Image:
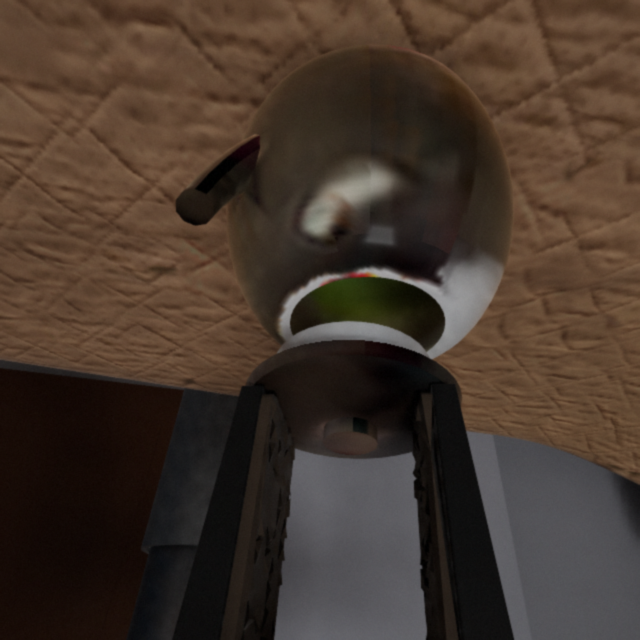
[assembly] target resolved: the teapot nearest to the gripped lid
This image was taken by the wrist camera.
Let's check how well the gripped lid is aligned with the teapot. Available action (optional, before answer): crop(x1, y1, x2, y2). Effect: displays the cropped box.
crop(160, 150, 500, 490)
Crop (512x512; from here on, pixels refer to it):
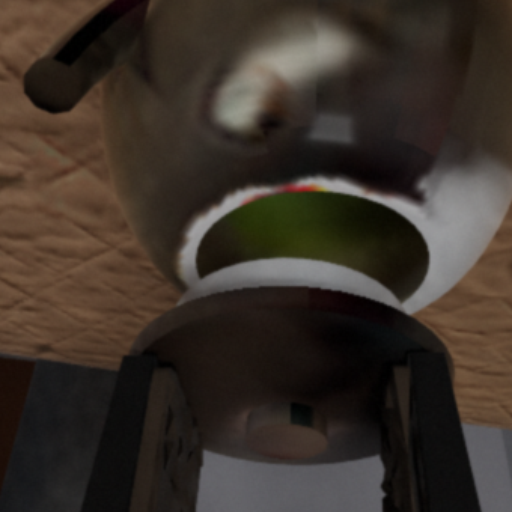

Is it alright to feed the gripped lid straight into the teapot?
No. Tilt the gripped lid's back end 4 degrees to the far side, pivoting on its leading end. Shift the gripped lid 3 mm right and 5 mm to the far side. Then guide it straight in.

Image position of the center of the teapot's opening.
[310, 269]

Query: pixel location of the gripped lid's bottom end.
[288, 333]

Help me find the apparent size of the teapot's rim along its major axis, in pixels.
234 px

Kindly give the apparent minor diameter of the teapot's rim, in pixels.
138 px

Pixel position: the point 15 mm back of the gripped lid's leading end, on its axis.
[286, 425]

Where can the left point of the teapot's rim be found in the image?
[195, 268]

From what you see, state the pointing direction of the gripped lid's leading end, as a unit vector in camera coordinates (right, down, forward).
[0.07, -0.76, 0.65]

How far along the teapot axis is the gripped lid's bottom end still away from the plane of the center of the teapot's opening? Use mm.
16 mm

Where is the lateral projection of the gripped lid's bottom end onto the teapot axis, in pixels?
[311, 350]

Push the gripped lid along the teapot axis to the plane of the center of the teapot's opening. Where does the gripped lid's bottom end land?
[290, 251]
